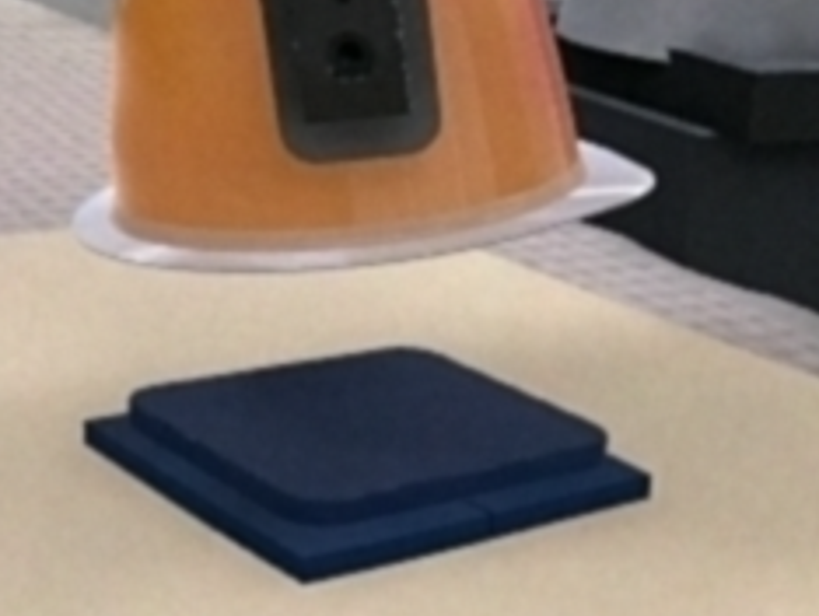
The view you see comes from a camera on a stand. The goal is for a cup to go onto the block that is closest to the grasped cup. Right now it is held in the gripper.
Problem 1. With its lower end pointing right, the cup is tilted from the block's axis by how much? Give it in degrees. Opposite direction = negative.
8

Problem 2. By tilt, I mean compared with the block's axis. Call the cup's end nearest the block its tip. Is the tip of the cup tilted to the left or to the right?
The tip is tilted to the right.

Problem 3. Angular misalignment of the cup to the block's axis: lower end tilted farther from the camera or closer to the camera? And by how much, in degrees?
1° farther

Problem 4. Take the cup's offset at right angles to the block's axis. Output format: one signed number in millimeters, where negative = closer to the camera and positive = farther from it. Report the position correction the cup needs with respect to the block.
-10.6

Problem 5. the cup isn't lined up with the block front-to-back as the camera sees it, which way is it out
back, away from the camera

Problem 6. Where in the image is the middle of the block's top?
(368, 413)

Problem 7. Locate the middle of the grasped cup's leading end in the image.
(367, 195)

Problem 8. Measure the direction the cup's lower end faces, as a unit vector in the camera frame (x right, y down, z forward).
[0.07, 0.91, 0.41]

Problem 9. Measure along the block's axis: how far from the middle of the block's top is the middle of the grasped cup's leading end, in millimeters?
32.9 mm

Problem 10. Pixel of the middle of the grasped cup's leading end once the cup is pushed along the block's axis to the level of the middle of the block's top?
(360, 392)
